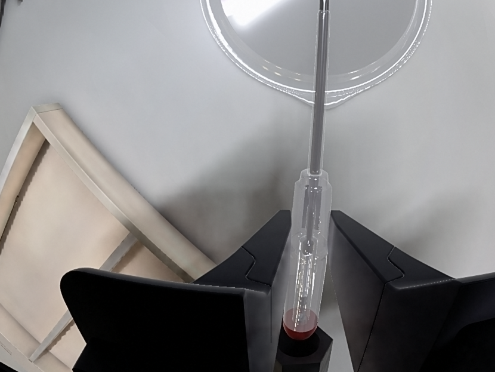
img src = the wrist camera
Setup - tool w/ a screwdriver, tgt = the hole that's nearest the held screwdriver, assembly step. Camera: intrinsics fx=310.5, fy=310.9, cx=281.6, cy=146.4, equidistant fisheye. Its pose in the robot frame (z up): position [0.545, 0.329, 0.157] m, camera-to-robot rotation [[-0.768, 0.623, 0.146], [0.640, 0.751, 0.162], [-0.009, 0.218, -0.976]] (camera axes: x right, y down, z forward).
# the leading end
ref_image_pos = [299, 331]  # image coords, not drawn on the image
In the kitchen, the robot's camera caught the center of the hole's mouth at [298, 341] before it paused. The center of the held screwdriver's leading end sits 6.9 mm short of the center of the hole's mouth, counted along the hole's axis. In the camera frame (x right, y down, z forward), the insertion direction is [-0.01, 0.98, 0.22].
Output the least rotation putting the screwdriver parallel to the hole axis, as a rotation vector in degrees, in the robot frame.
[4, -3, 1]

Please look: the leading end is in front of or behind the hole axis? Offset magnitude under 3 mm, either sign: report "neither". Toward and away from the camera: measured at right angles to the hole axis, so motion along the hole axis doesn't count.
neither

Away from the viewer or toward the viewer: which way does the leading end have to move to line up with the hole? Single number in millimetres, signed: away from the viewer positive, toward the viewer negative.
-0.5

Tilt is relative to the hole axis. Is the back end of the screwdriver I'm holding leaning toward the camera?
Yes.

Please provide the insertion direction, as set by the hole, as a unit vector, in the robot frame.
[0.65, 0.76, 0.00]

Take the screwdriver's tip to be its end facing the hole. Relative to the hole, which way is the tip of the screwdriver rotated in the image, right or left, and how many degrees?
Left, 2 degrees

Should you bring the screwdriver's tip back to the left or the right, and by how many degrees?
The right, 2°

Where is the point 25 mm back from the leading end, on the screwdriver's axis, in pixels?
[303, 293]

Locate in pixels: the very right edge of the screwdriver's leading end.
[313, 331]

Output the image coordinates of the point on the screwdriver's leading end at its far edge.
[299, 321]

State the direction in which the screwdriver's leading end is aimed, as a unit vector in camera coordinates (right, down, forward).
[-0.03, 0.95, 0.30]

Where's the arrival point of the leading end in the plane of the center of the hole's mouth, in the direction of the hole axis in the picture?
[298, 340]
